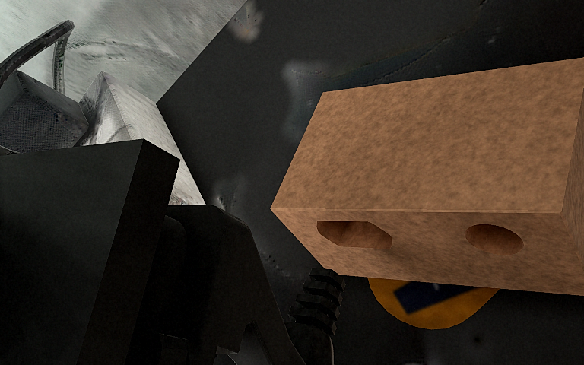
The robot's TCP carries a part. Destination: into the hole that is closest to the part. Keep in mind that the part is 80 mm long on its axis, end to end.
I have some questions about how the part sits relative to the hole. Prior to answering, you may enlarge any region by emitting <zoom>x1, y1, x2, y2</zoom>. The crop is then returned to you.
<zoom>200, 135, 430, 365</zoom>
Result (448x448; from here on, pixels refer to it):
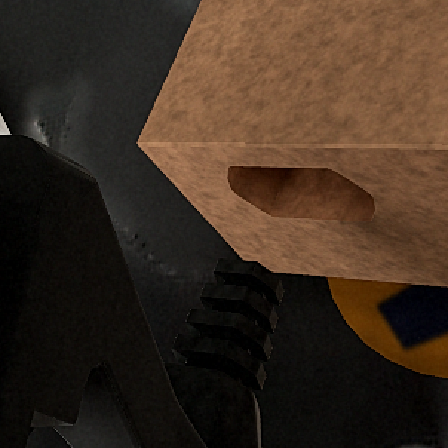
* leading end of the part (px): (251, 275)
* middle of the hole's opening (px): (299, 193)
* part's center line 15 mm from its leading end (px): (218, 364)
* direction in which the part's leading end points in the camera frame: [0.35, -0.80, 0.49]
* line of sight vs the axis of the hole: 64°
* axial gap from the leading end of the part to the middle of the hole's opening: 15.8 mm
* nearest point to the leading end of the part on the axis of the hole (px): (267, 281)
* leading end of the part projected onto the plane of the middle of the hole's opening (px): (283, 188)
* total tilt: 1°
